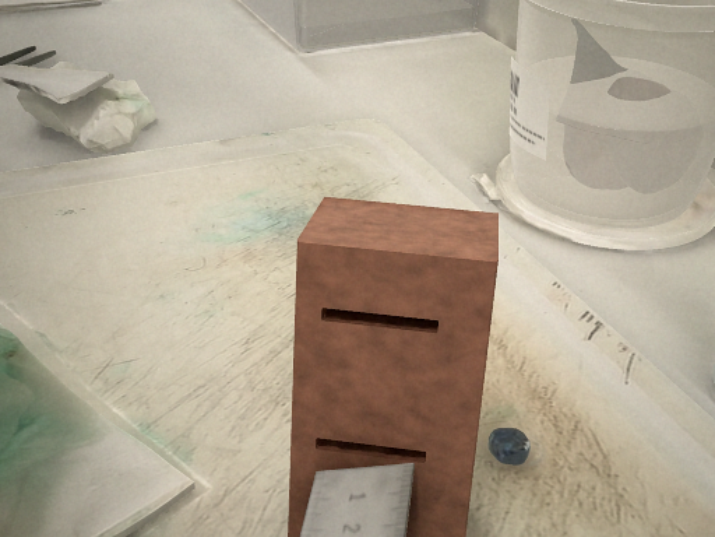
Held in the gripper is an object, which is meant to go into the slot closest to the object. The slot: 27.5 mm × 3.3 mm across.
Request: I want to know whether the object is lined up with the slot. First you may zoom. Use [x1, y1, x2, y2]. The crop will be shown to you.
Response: [220, 307, 450, 537]
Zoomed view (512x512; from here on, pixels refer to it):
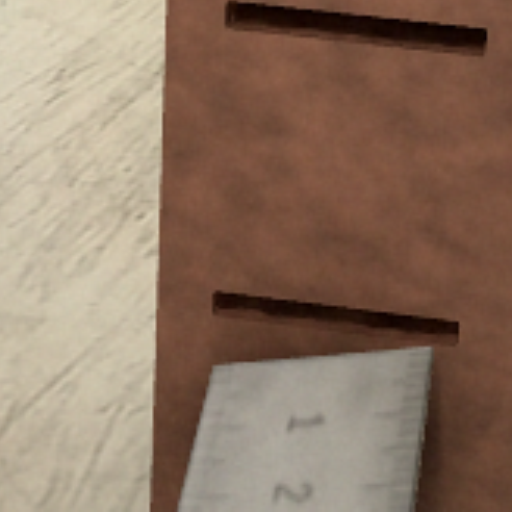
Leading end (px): (322, 358)
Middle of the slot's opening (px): (334, 318)
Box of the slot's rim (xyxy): [212, 290, 459, 347]
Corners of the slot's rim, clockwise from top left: (213, 290), (459, 321), (457, 347), (212, 316)
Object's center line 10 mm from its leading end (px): (309, 424)
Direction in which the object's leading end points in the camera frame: [0.14, -0.51, 0.85]
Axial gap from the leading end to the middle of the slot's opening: 1.7 mm
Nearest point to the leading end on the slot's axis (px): (332, 327)
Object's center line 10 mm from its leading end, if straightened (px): (309, 411)
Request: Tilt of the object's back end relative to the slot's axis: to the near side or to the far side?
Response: Far side
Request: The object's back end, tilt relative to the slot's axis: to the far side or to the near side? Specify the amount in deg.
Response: 10 degrees to the far side
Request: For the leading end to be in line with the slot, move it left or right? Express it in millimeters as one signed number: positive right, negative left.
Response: 0.3
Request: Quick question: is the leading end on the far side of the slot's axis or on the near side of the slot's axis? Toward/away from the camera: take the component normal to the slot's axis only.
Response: Far side
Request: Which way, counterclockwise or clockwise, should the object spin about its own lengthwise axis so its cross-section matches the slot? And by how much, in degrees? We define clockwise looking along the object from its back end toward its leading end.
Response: 15 degrees clockwise
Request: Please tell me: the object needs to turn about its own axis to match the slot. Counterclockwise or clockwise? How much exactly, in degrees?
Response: 15 degrees clockwise
